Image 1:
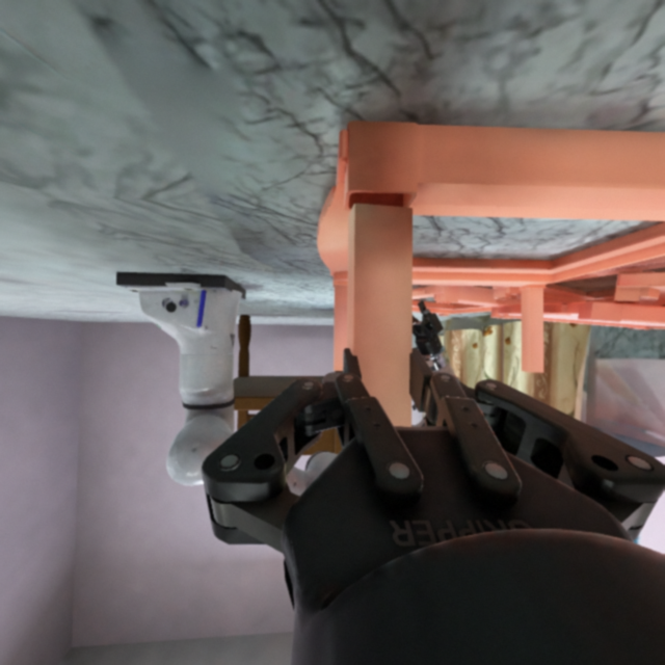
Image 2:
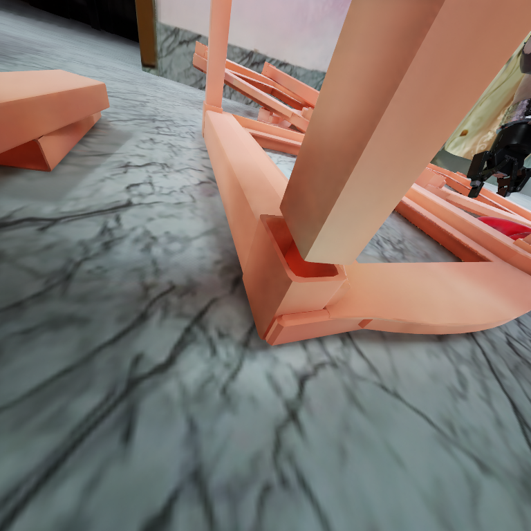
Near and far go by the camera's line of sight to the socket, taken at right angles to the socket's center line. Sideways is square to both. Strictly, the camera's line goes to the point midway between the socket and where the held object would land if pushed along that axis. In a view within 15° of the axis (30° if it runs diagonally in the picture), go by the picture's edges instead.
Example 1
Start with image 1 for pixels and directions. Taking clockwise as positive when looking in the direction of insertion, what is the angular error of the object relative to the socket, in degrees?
7°

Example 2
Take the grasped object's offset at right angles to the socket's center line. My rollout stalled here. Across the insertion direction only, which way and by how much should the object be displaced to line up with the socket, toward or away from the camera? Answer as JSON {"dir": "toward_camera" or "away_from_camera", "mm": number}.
{"dir": "toward_camera", "mm": 4.4}

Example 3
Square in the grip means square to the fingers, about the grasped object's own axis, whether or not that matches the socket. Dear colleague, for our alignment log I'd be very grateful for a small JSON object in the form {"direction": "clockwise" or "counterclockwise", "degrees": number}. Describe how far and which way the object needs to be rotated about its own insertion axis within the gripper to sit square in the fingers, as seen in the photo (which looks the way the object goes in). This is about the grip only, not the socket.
{"direction": "counterclockwise", "degrees": 7}

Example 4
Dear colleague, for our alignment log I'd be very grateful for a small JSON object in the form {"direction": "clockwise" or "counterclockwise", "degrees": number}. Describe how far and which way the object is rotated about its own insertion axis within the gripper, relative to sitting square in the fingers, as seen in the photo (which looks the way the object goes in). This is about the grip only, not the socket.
{"direction": "clockwise", "degrees": 7}
